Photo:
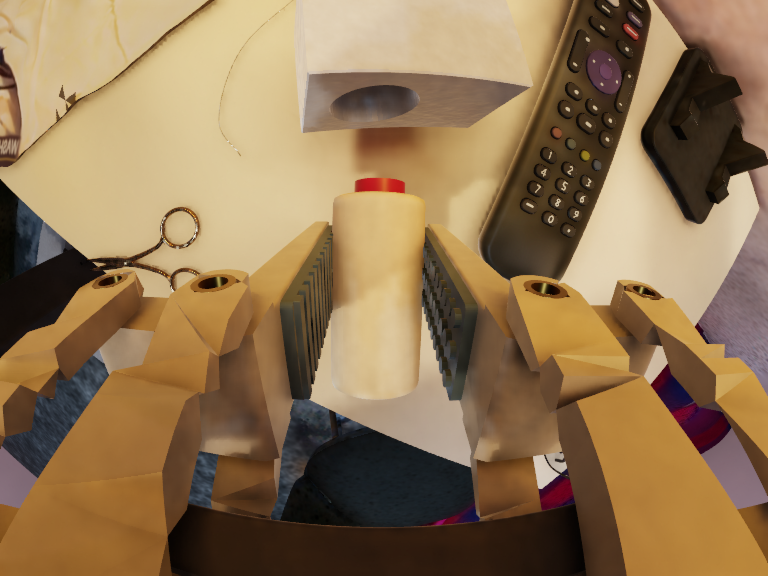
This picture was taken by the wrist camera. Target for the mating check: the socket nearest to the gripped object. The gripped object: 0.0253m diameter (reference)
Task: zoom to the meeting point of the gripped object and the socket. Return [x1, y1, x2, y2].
[100, 0, 560, 460]
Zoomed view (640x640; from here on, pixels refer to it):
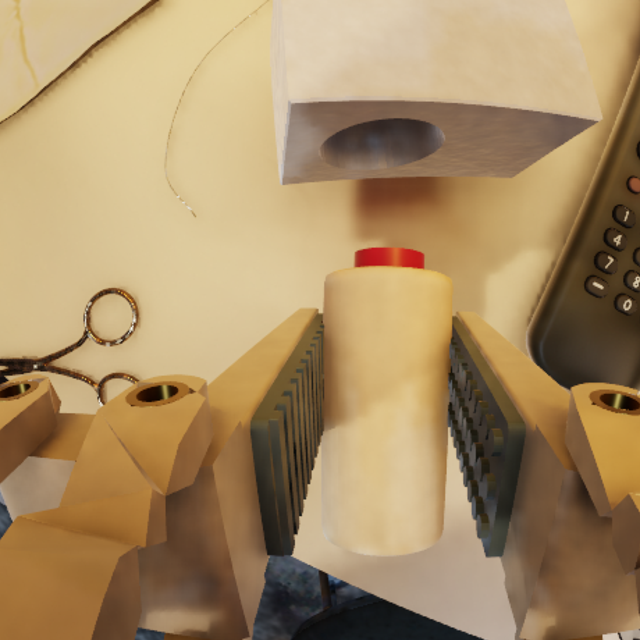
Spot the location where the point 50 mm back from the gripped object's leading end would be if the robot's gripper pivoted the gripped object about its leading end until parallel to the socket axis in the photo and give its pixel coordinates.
[422, 498]
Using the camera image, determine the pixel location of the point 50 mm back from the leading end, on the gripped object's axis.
[383, 502]
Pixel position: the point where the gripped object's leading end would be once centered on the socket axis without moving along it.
[397, 255]
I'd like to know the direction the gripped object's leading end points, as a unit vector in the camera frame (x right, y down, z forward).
[0.03, -0.99, -0.10]
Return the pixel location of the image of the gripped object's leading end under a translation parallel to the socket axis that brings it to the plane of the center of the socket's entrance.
[373, 144]
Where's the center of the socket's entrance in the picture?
[382, 146]
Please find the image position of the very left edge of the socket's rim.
[319, 156]
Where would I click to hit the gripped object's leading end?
[389, 254]
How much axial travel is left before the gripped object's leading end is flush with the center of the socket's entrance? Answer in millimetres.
24.4 mm
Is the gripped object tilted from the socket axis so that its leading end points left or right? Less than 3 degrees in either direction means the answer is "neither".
Right
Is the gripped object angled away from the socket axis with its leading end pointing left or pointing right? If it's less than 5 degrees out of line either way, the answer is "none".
Right
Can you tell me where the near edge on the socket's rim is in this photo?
[378, 119]
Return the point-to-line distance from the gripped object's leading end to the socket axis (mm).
2.7 mm
